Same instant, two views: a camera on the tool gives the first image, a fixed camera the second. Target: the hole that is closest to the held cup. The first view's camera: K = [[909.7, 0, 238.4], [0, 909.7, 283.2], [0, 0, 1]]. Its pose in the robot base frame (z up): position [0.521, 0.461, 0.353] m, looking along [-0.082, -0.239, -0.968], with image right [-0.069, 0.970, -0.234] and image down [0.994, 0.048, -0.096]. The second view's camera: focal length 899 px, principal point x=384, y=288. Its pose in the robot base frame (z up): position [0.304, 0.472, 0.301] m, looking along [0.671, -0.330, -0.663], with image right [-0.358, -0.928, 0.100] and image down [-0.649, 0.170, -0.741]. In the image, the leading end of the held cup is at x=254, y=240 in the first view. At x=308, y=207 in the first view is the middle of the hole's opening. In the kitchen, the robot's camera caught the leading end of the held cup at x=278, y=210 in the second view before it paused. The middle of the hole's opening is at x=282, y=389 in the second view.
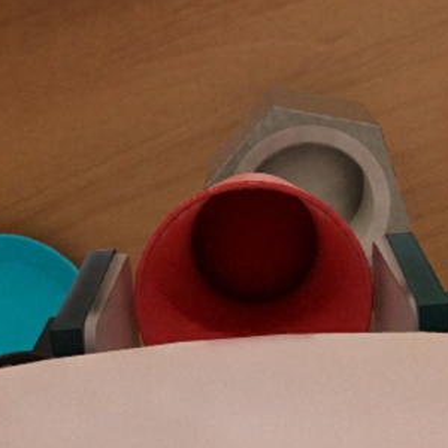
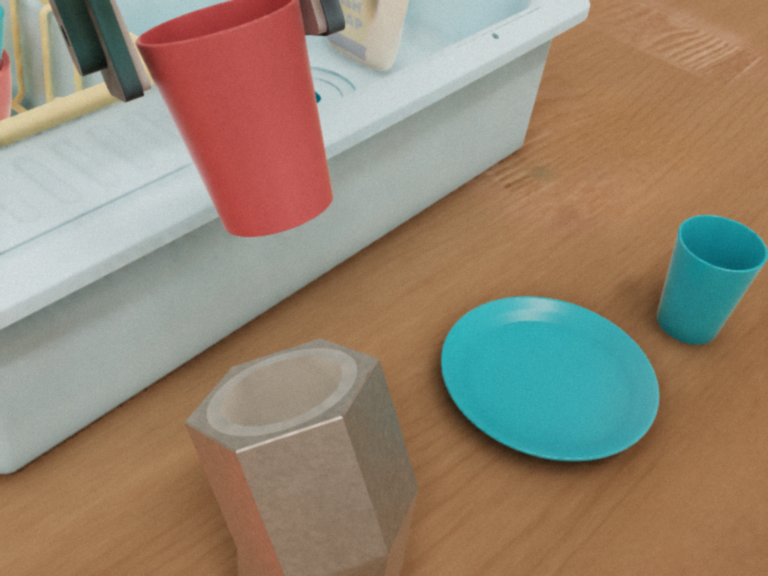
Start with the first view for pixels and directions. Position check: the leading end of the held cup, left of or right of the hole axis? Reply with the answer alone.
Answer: left
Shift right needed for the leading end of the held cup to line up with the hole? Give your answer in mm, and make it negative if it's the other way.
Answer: 15.3
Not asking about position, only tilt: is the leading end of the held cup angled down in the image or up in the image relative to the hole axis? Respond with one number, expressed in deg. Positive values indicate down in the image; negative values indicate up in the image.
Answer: 5
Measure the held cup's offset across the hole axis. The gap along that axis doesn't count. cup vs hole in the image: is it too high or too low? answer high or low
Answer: high
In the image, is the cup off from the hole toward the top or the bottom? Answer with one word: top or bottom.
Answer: top
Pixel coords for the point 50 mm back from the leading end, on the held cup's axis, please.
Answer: x=253, y=296
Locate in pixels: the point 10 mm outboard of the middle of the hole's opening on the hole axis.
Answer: x=309, y=216
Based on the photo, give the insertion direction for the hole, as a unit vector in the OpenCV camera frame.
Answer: [0.02, -0.32, 0.95]
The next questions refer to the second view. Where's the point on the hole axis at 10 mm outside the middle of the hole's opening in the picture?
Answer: x=271, y=360
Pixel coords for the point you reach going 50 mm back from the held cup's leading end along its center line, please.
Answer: x=220, y=30
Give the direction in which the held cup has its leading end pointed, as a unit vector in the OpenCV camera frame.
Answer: [0.23, 0.85, 0.47]
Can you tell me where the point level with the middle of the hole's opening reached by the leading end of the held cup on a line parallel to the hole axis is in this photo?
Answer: x=334, y=376
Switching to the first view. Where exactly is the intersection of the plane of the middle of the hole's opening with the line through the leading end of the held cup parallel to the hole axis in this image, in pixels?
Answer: x=255, y=187
